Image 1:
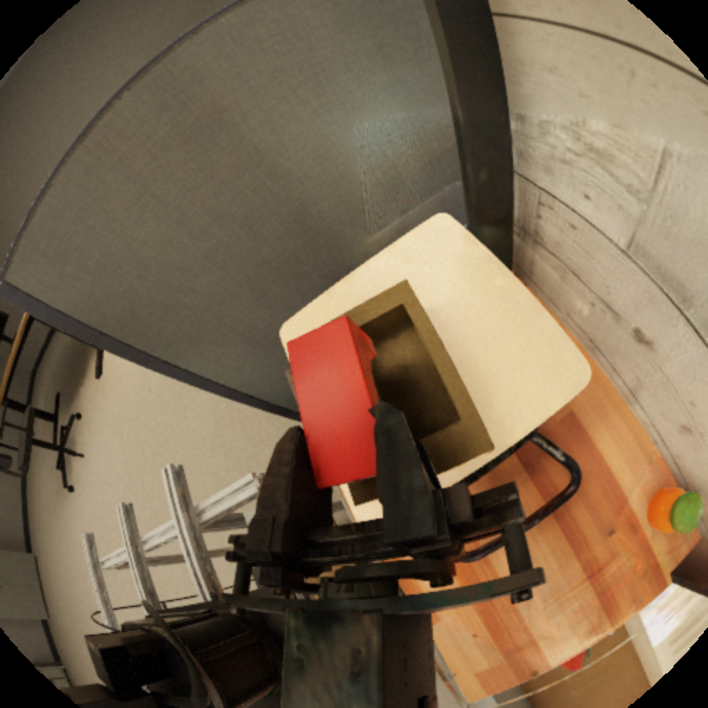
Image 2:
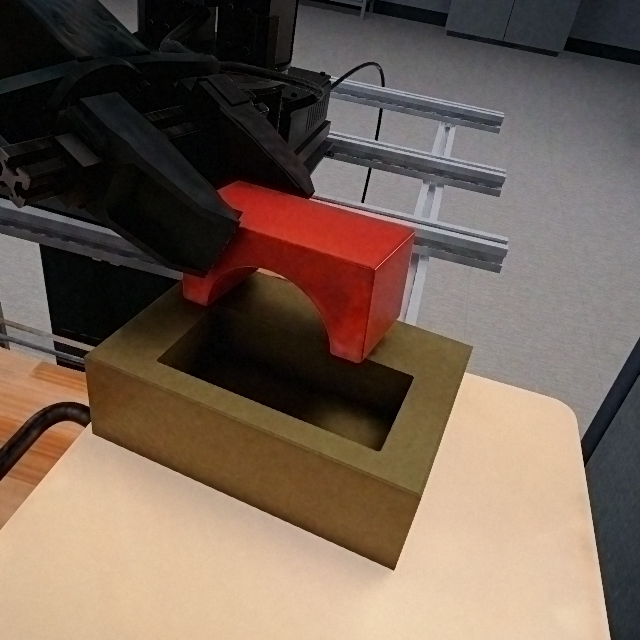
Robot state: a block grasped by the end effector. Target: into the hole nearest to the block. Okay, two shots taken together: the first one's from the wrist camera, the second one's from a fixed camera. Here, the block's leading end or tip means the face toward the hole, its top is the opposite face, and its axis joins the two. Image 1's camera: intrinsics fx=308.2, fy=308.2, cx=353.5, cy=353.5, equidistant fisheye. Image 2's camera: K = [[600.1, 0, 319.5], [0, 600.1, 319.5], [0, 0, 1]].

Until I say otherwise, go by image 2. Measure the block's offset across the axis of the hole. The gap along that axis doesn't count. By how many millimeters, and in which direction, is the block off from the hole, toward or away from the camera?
23.7 mm away from the camera
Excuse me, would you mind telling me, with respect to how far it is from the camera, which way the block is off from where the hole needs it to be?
Too far from the camera
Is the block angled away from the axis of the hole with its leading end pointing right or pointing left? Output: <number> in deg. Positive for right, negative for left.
+4
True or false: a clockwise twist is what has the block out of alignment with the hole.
True
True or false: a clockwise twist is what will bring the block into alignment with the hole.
False
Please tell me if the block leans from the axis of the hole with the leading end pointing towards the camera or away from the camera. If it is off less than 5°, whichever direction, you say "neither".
neither
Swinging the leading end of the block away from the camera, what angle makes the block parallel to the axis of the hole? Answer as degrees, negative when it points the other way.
+2
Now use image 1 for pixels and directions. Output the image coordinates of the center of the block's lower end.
[361, 409]
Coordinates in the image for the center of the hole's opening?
[398, 372]
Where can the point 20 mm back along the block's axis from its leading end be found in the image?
[343, 404]
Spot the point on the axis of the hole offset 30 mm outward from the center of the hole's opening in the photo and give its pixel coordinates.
[377, 348]
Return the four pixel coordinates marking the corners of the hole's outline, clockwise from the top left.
[346, 333], [402, 303], [461, 419], [392, 451]
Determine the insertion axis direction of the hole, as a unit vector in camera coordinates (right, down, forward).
[0.40, 0.35, 0.85]
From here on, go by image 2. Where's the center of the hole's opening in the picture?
[288, 368]
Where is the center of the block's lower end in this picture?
[291, 308]
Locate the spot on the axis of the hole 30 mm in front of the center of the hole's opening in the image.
[302, 277]
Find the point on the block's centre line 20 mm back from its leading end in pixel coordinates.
[294, 249]
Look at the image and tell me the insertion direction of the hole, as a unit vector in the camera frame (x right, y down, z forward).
[-0.14, 0.81, 0.58]
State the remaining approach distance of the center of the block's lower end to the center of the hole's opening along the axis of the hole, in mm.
3.9 mm
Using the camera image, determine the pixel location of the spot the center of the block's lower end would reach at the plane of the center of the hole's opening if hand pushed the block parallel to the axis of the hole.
[289, 318]
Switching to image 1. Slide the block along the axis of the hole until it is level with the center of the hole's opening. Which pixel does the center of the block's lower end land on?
[364, 411]
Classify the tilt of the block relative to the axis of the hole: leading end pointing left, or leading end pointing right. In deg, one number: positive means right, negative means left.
-1
